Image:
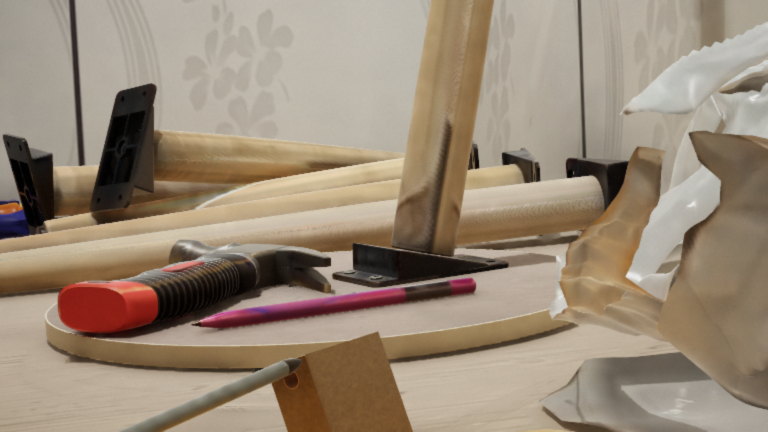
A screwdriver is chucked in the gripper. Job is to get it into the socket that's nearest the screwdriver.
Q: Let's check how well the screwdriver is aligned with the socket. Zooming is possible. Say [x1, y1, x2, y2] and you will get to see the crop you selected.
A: [250, 300, 370, 420]
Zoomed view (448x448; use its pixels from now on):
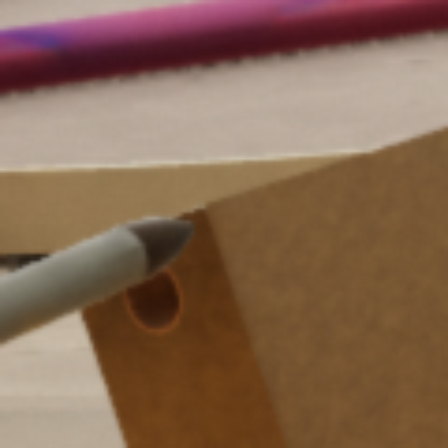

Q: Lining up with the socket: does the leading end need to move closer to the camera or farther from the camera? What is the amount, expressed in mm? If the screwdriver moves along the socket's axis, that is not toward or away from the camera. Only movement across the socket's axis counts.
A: Farther, 8 mm

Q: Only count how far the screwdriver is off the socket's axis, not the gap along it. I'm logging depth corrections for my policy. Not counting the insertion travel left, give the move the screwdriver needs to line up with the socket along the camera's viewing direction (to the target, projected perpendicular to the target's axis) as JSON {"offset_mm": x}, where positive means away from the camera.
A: {"offset_mm": 8}

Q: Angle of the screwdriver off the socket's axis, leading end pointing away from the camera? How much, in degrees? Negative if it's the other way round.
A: 4

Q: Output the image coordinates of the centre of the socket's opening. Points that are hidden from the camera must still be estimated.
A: (153, 296)

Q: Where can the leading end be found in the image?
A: (189, 228)

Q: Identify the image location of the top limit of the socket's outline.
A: (142, 264)

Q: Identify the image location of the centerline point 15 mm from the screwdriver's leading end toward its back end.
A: (88, 272)

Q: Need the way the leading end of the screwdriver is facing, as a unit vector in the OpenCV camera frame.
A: [0.50, -0.16, 0.85]

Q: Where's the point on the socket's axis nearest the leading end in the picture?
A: (136, 302)

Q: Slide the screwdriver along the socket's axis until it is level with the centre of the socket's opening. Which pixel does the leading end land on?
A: (205, 223)
